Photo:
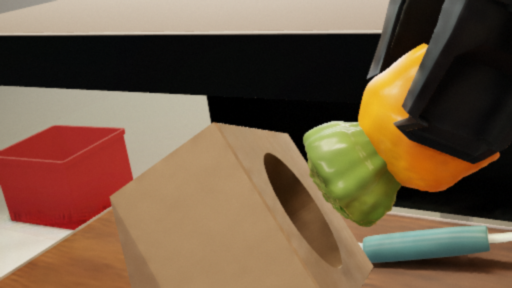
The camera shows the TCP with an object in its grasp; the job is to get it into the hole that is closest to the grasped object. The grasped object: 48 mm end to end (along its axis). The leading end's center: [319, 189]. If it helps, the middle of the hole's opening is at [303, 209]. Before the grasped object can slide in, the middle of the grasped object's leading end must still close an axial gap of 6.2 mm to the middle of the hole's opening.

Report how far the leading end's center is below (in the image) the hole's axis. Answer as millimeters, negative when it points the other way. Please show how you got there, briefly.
Leading end at [319, 189], hole at [303, 209]
Gap along the axis ≈ 6.2 mm
Pushed straight in, it lands at [302, 200]
Its miss has a component of 8.1 px toward the top of the picture
Scale that way ≈ 3.51 px/mm
Offset = 8.1 / 3.51 = 2.3 mm
=> -2.3
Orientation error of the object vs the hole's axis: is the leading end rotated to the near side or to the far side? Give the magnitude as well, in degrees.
2° to the near side
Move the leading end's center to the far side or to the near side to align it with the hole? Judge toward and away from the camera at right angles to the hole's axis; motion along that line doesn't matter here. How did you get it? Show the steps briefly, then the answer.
Leading end at [319, 189], hole at [303, 209]
Gap along the axis ≈ 6.2 mm
Pushed straight in, it lands at [302, 200]
Its miss has a component of 3.2 px to the far side
Scale that way ≈ 0.78 px/mm
Offset = 3.2 / 0.78 = 4.1 mm
=> Near side
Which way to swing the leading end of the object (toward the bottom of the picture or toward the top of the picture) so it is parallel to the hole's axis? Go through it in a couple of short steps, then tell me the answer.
Leading end at [319, 189]
20 mm back along its center line: [379, 152]
If it were straight, that would be at [378, 150]
The difference has a component of 2.1 px toward the bottom of the picture
At about 3.59 px/mm, that's 2.1 / 3.59 = 0.6 mm
Its rear end leans asin(0.6 / 20) = 2° that way, so its leading end points toward the top of the picture
=> Down
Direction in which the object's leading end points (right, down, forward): [-0.82, 0.53, 0.21]
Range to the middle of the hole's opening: 17.3 cm
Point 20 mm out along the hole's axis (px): [363, 170]
